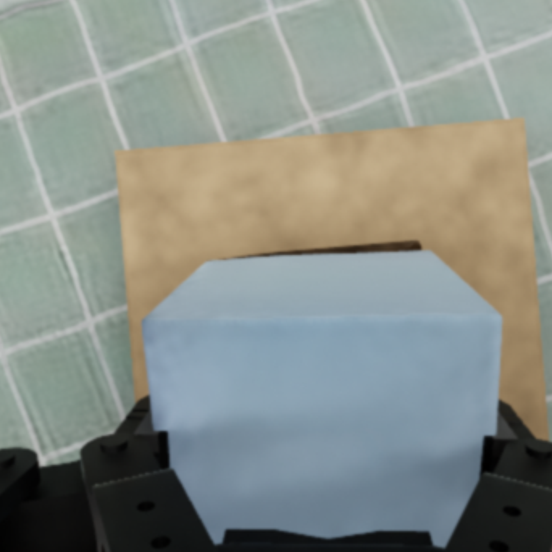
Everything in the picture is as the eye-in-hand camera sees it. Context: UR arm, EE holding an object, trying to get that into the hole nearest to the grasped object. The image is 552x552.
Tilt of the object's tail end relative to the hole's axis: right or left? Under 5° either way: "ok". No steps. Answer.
ok

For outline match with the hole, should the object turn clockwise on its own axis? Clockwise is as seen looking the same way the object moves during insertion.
No

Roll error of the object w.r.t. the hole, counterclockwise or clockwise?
Clockwise

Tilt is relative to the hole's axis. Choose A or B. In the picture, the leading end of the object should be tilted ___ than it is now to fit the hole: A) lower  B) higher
A

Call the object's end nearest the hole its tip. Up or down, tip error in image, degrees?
Up 15°

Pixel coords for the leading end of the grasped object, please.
(321, 365)

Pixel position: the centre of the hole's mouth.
(321, 361)

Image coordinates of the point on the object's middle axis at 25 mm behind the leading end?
(322, 395)

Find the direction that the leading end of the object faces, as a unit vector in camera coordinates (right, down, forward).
[0.00, -0.27, 0.96]

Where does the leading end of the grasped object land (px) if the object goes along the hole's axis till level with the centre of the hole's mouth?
(321, 362)
